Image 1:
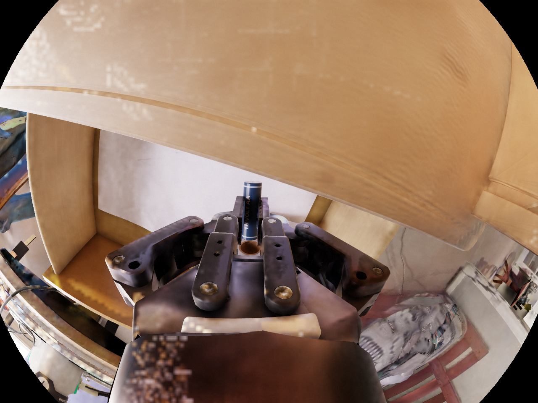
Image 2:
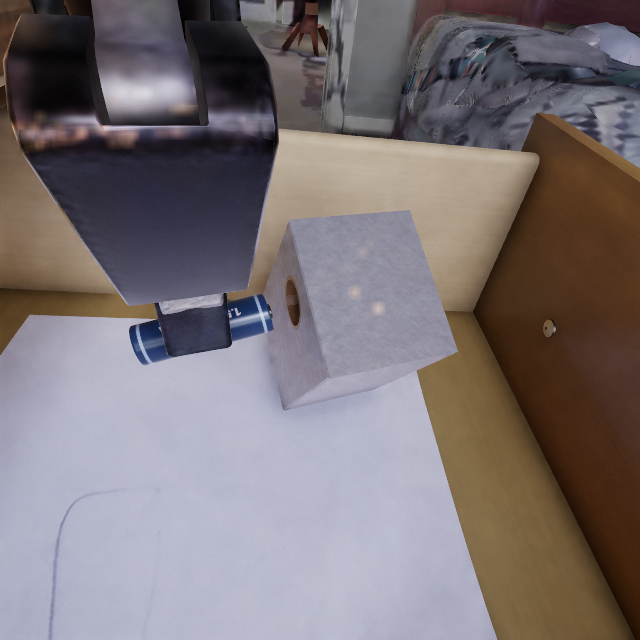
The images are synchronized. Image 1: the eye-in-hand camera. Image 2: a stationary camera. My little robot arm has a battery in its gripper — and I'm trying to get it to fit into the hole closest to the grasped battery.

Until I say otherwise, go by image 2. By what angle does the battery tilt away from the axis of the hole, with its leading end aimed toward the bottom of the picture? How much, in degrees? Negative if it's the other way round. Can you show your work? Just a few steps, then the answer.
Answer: Leading end at [271, 311]
30 mm back along its center line: [189, 334]
If it were straight, that would be at [186, 324]
The difference has a component of 10.1 px toward the bottom of the picture
At about 2.86 px/mm, that's 10.1 / 2.86 = 3.5 mm
Its tail end leans asin(3.5 / 30) = 7° that way, so its leading end points toward the top of the picture
Answer: -7
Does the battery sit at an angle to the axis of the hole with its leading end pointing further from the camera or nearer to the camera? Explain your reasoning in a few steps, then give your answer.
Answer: If it were straight, the battery would be seen about 78° from end-on
It's seen about 86° from end-on
Its tail end leans 86 - 78 = 8° further from the camera, so its leading end points nearer to the camera
Answer: nearer
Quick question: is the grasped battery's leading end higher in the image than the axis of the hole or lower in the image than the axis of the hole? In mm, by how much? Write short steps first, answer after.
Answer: Leading end at [271, 311], hole at [292, 303]
Gap along the axis ≈ 8.3 mm
Pushed straight in, it lands at [292, 308]
Its miss has a component of 5.4 px toward the bottom of the picture
Scale that way ≈ 2.68 px/mm
Offset = 5.4 / 2.68 = 2.0 mm
Answer: lower, 2.0 mm
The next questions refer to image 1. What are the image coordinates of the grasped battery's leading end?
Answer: [249, 238]
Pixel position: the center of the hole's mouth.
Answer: [250, 247]
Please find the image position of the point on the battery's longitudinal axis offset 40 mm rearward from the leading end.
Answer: [251, 191]
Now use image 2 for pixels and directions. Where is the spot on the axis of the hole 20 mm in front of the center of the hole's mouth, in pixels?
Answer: [239, 310]
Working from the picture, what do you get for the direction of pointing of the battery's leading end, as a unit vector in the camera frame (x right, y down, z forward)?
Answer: [0.95, -0.27, 0.17]
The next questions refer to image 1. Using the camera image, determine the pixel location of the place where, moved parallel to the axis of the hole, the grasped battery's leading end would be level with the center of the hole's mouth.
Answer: [249, 246]
